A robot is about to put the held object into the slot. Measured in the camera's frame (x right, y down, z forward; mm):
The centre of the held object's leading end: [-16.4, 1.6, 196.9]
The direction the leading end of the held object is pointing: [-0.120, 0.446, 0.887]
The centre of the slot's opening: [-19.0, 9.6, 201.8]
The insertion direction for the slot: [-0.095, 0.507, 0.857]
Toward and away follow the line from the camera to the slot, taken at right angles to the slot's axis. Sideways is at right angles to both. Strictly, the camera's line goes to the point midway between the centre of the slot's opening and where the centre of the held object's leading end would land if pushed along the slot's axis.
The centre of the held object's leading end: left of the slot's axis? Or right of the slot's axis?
Right
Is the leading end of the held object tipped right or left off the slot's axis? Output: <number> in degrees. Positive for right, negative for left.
-1.4
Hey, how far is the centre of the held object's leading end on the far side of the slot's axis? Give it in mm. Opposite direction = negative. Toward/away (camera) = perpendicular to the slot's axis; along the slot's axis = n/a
+4.4
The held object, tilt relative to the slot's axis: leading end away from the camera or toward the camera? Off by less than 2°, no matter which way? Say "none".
Away
